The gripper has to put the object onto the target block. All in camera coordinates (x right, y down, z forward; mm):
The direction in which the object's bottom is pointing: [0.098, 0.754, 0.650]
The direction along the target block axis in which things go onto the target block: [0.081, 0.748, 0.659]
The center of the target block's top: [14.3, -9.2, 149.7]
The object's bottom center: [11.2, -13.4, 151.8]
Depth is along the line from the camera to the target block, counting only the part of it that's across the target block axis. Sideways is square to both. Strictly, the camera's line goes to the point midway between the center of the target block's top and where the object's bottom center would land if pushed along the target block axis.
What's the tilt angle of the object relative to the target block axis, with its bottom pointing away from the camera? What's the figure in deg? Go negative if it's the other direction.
-0.5
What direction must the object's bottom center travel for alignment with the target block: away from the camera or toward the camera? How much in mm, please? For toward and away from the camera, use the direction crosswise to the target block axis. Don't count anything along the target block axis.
Toward, 4 mm
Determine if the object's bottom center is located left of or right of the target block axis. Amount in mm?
Left, 3 mm
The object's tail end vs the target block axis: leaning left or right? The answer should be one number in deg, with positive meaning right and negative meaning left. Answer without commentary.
-1.0
